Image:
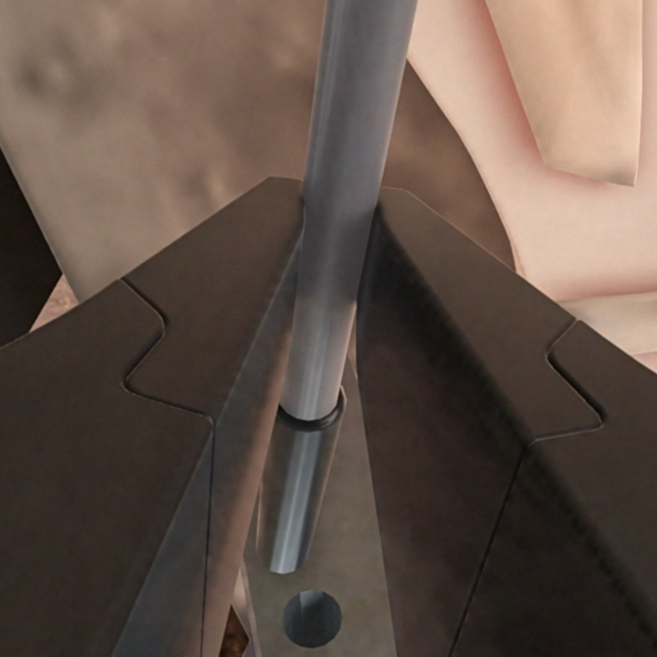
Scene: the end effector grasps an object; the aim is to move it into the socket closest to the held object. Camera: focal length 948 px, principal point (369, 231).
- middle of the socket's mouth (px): (312, 618)

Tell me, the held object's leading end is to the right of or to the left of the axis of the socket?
left

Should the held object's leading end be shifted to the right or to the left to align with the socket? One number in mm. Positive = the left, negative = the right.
-4.2
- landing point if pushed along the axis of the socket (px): (287, 614)
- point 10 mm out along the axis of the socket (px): (310, 588)
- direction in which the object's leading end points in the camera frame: [-0.14, 0.69, 0.71]

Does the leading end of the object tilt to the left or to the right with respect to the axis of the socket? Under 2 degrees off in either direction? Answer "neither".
left

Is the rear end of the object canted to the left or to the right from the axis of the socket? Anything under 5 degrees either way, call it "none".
right
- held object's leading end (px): (282, 551)
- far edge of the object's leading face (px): (281, 526)

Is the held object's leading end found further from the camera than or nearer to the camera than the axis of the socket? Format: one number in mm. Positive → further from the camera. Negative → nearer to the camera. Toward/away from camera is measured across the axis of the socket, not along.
1.1
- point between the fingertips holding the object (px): (339, 210)
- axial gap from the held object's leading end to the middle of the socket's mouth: 20.1 mm

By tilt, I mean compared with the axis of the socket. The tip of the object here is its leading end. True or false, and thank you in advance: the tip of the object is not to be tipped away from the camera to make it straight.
True

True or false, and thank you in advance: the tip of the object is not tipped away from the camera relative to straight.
False
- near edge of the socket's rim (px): (314, 648)
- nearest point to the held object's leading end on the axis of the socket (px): (309, 555)
